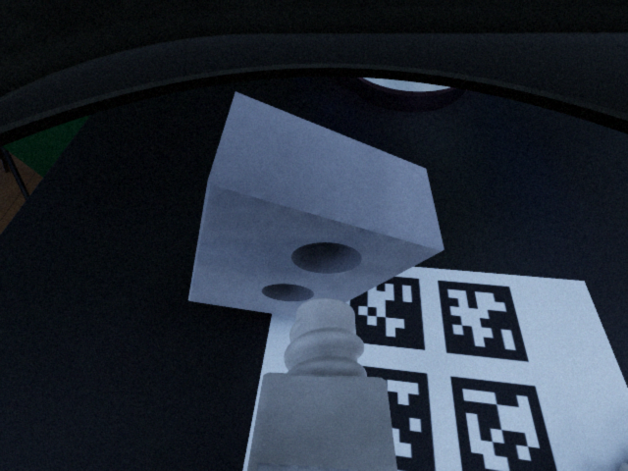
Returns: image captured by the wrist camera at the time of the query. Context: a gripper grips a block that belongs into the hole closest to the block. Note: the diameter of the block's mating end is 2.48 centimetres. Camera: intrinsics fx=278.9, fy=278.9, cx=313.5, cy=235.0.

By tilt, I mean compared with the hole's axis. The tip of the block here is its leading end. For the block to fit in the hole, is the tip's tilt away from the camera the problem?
Yes
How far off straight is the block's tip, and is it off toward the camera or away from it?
15°, away from the camera
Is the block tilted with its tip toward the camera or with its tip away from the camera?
It's tilted 15° with its tip away from the camera.
